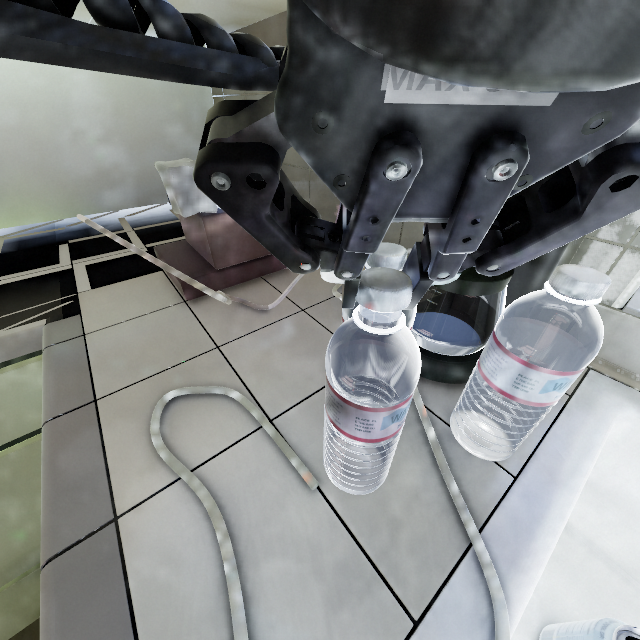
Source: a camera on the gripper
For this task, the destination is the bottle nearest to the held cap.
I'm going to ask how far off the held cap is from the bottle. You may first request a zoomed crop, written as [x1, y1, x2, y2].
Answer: [330, 250, 430, 350]
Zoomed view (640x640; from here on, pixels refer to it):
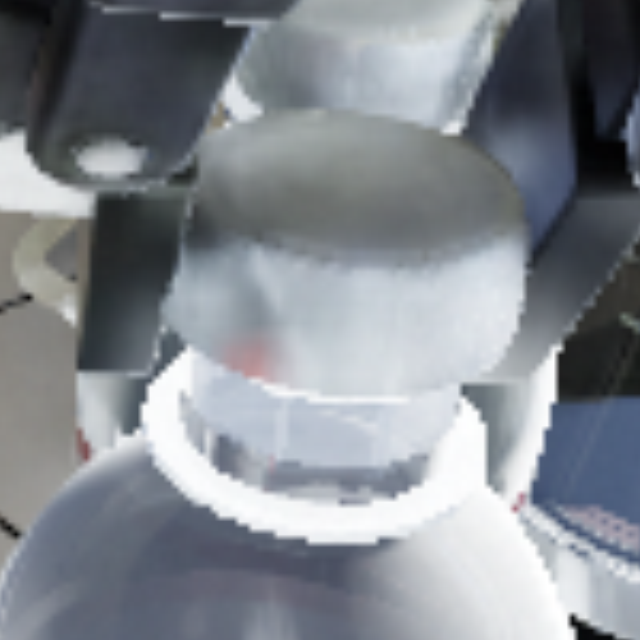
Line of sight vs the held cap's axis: 59°
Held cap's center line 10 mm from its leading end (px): (348, 196)
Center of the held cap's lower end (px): (331, 302)
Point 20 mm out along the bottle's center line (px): (362, 126)
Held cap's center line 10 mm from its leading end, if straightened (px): (348, 198)
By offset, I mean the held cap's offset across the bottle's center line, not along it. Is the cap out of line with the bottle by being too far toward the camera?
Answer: Yes
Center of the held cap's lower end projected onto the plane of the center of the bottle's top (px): (320, 370)
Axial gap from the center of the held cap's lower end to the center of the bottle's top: 7.1 mm
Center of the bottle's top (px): (329, 327)
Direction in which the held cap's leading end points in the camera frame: [0.00, 0.81, 0.59]
